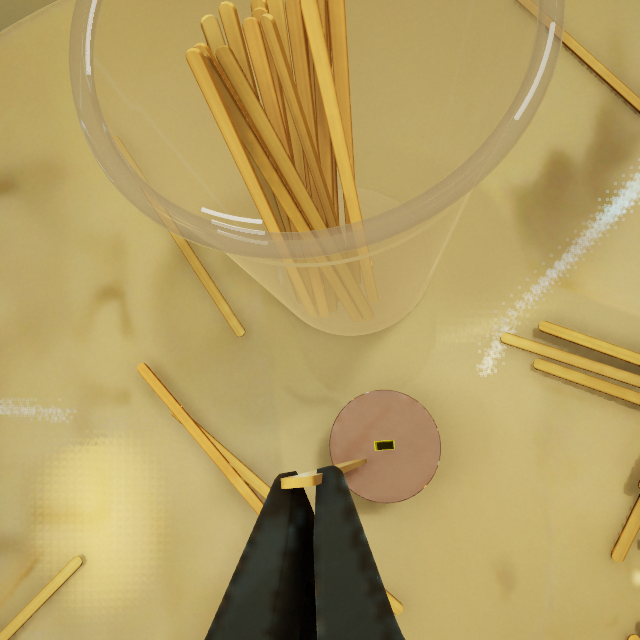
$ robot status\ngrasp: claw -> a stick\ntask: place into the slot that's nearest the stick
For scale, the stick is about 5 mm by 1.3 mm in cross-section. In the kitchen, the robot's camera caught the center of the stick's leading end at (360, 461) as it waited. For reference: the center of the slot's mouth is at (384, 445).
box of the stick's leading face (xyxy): [353, 458, 366, 463]
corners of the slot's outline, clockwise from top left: (374, 441), (393, 440), (394, 448), (375, 450)
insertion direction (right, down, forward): [0.12, 0.22, 0.97]
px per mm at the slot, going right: 2.8
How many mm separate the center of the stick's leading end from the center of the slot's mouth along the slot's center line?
Unclear when looking along the axis: about 0 to 12 mm. A look from the side would settle it.
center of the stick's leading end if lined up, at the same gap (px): (384, 445)
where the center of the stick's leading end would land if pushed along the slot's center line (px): (360, 461)
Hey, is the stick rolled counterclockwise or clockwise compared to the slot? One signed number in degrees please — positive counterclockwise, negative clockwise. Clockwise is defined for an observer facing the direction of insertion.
1
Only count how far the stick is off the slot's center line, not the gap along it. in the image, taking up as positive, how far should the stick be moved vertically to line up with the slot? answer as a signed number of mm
+5.7 mm
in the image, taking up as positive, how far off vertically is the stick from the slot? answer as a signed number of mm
-5.7 mm
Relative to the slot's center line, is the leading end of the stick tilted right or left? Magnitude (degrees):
right, 1 deg
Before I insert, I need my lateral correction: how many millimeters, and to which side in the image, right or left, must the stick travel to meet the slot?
8.8 mm, right
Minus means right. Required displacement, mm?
-8.8 mm
